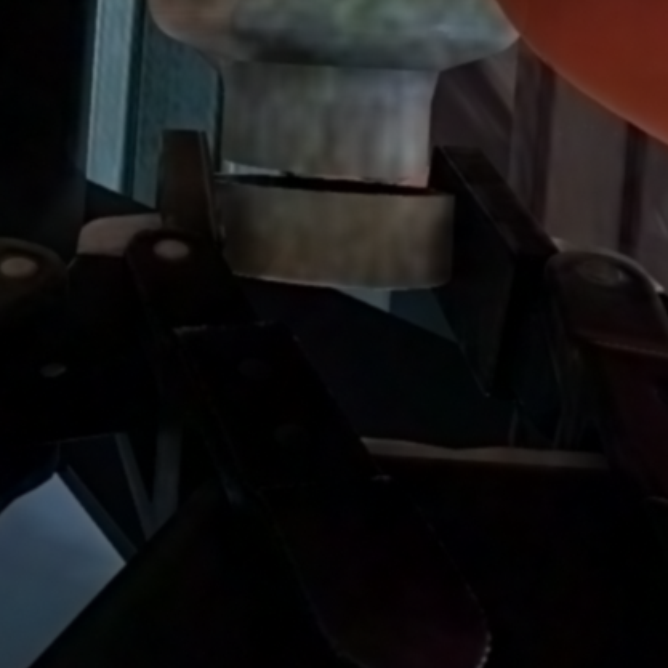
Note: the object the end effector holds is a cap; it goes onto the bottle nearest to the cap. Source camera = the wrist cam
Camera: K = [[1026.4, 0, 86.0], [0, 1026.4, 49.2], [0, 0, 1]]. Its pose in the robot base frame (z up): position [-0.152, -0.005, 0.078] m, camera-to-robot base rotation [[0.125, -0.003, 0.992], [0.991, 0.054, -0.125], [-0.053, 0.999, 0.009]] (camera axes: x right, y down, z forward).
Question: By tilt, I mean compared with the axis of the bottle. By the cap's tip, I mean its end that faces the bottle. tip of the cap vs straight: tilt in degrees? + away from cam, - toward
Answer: +3.9°
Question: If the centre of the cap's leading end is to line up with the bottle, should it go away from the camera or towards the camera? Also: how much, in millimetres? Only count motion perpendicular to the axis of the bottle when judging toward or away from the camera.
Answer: Can't tell exactly from this view: somewhere between 5.0 mm towards and 5.0 mm away. I'd look again from closer, or from another side.
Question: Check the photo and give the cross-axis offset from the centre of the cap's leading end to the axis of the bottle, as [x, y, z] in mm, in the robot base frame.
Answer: [-2.1, -0.3, 0.0]
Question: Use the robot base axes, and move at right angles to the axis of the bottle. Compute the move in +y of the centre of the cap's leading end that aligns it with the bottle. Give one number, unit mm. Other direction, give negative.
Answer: -0.3
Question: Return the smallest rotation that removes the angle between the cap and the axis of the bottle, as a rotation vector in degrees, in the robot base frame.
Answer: [0, 4, 0]
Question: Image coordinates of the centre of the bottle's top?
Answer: (321, 163)
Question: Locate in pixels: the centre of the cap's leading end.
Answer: (321, 183)
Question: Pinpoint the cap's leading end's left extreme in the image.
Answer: (195, 175)
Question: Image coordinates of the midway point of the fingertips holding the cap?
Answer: (310, 191)
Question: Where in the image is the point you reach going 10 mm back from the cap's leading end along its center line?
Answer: (318, 248)
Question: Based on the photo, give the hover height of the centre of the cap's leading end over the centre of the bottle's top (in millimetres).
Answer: 3.4 mm
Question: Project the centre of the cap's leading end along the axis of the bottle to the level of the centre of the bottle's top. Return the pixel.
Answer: (322, 162)
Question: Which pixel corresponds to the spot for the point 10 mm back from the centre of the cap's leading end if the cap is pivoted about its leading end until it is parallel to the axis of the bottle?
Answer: (317, 247)
